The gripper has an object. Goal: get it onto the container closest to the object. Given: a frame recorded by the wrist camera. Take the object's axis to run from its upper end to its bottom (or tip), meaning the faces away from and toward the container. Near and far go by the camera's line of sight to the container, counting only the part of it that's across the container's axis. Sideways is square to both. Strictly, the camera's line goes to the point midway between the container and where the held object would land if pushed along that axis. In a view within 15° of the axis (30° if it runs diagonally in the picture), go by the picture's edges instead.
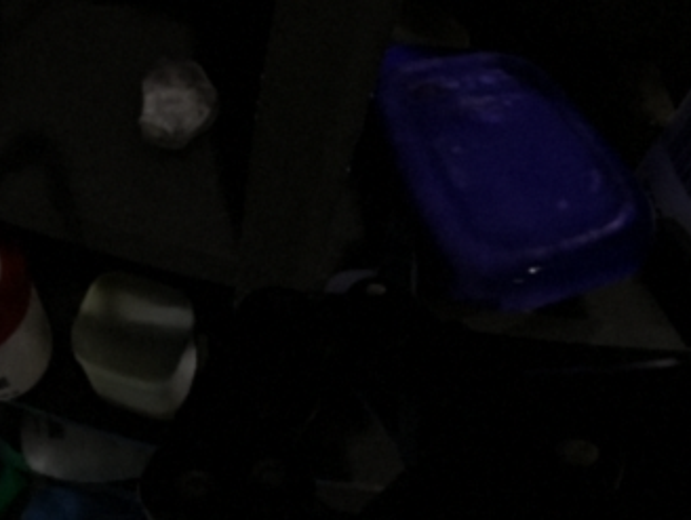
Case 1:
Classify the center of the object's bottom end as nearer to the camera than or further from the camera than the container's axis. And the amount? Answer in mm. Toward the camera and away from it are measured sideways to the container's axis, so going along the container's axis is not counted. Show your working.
Bottom at (497, 163), container at (487, 132)
Gap along the axis ≈ 14.5 mm
Pushed straight on, it lands at (480, 192)
Its miss has a component of 56.0 px nearer to the camera
Scale that way ≈ 1.78 px/mm
Offset = 56.0 / 1.78 = 31.5 mm
Answer: Nearer, 31.5 mm
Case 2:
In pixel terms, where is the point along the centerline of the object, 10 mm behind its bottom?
(500, 138)
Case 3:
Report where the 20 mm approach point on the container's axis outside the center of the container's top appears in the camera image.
(507, 92)
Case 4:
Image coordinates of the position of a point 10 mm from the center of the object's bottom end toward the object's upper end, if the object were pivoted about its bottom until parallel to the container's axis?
(509, 140)
